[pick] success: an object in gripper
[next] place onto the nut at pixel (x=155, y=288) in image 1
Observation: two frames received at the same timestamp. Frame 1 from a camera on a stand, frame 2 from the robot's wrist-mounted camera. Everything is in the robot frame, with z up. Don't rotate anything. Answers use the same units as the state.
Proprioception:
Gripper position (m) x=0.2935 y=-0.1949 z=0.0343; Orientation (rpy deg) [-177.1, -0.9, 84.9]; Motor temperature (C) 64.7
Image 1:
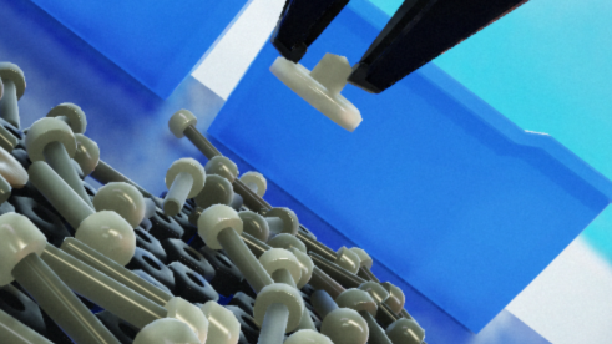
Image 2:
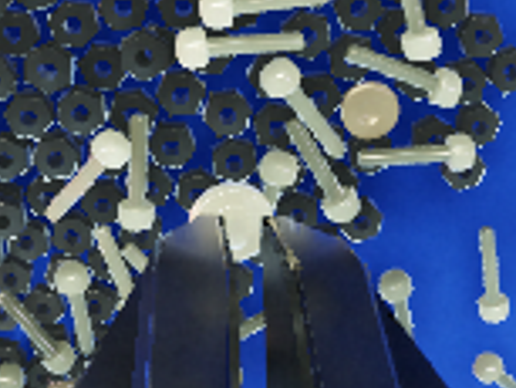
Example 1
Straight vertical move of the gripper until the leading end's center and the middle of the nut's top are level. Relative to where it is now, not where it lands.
x=0.0000 y=0.0000 z=-0.0263
